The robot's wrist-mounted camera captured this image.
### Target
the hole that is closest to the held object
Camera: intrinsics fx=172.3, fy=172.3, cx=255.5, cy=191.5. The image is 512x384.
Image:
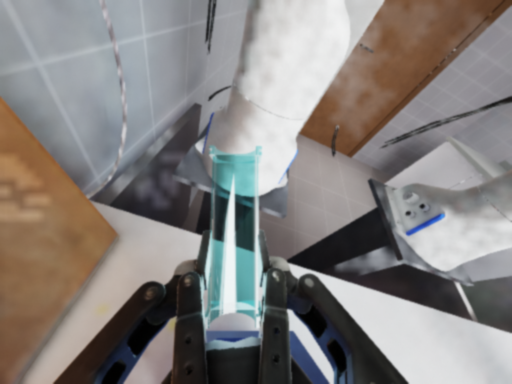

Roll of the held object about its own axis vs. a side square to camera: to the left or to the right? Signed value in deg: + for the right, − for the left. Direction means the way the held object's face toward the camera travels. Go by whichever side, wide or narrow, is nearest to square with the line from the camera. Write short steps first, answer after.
Across its leading end, its midline runs from (206, 318) to (261, 318)
Square to the camera, that would run from (205, 320) to (261, 316)
So it's rolled about 5° to the left
So: -5
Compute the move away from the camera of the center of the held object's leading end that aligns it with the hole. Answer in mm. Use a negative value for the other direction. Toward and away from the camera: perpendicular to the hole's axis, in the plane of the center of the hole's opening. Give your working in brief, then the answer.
Leading end at (233, 318), hole at (247, 351)
Gap along the axis ≈ 18.9 mm
Pushed straight in, it lands at (228, 344)
Its miss has a component of 2.3 px further from the camera
Scale that way ≈ 1.03 px/mm
Offset = 2.3 / 1.03 = 2.2 mm
So: -2.2
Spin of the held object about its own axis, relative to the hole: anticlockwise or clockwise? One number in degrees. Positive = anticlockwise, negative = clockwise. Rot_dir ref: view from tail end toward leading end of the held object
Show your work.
Across its leading end, its midline runs from (206, 318) to (261, 318)
Matched to the hole, that would run from (205, 323) to (259, 313)
So it's rolled about 16° clockwise
So: -16
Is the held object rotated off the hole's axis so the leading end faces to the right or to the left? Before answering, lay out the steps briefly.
Leading end at (233, 318)
50 mm back along its center line: (235, 252)
If it were straight, that would be at (246, 253)
The difference has a component of 11.8 px to the left
At about 1.22 px/mm, that's 11.8 / 1.22 = 9.7 mm
Its tail end leans asin(9.7 / 50) = 11° that way, so its leading end points to the right
So: Right
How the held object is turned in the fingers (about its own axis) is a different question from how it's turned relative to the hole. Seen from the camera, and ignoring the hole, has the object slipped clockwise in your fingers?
Yes
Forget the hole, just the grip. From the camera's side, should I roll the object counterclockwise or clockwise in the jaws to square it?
counterclockwise
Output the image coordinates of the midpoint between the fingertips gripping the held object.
(234, 237)
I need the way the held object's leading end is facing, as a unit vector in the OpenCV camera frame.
[0.00, 0.99, -0.13]
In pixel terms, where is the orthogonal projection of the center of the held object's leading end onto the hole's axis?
(252, 325)
